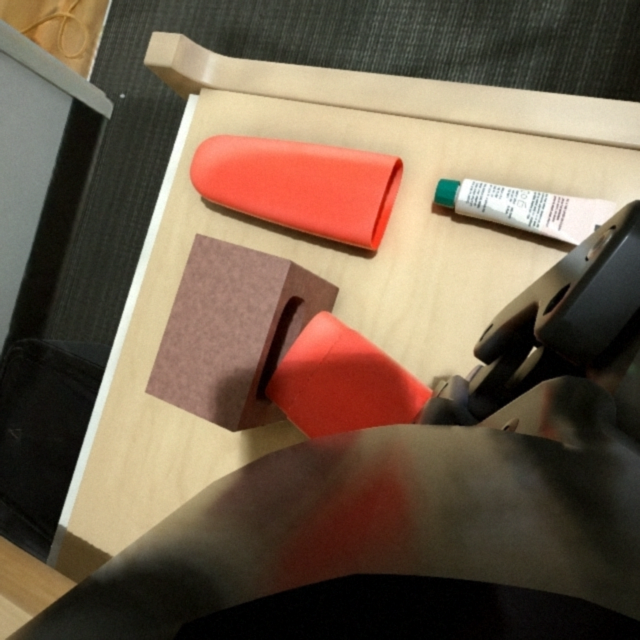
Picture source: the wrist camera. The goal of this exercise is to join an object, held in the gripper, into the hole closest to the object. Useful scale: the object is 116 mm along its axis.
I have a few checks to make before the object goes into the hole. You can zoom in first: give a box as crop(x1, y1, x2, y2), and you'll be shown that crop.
crop(160, 240, 440, 520)
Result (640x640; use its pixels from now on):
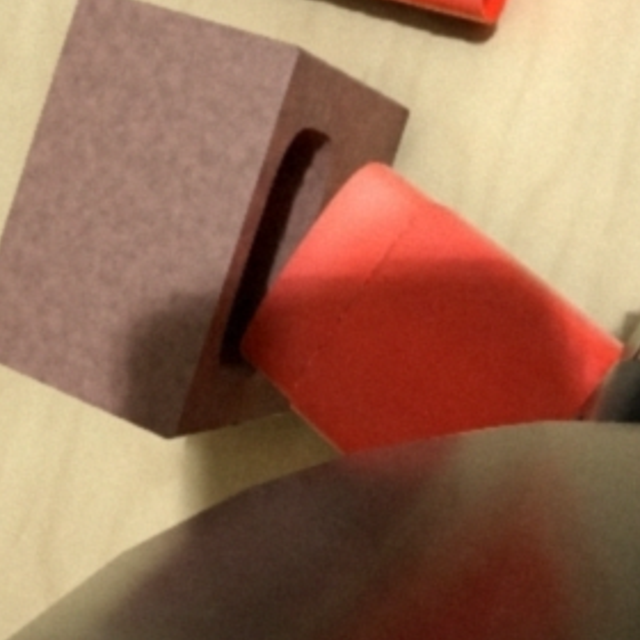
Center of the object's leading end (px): (315, 259)
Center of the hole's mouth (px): (278, 255)
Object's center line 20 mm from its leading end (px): (400, 331)
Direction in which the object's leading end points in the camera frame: [-0.72, -0.56, 0.41]
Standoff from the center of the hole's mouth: 6.8 mm
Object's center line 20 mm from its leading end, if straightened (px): (421, 297)
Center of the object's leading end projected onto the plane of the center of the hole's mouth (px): (281, 247)

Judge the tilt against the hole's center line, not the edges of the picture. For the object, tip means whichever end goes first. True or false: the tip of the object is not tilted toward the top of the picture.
False

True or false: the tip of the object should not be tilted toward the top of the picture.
True

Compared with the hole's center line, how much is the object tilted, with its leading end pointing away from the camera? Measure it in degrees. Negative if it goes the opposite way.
+3

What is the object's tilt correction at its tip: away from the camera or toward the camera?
The tip needs 3° toward the camera.

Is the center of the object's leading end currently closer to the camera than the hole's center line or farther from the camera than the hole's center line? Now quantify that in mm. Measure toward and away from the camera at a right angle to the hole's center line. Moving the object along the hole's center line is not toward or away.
0.3 mm farther
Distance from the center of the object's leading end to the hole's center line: 1.5 mm
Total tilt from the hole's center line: 19°
